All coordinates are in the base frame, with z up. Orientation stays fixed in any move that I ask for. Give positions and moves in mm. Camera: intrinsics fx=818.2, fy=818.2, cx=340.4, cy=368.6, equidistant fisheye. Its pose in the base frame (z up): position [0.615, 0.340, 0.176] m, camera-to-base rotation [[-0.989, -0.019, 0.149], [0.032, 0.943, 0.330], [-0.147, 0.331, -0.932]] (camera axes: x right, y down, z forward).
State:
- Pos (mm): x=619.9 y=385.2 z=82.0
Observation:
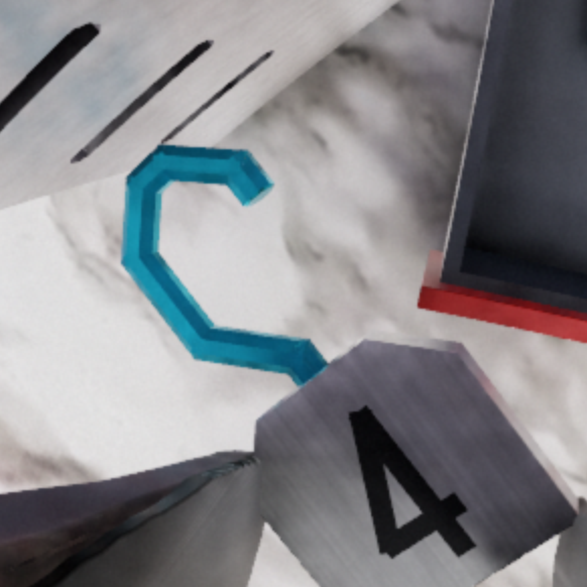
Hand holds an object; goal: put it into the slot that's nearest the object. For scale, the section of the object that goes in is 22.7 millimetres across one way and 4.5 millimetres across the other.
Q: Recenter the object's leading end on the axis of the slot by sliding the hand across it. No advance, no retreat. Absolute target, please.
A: x=615.1 y=381.8 z=87.2
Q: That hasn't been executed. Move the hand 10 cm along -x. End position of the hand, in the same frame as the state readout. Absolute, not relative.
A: x=519.9 y=385.2 z=82.0
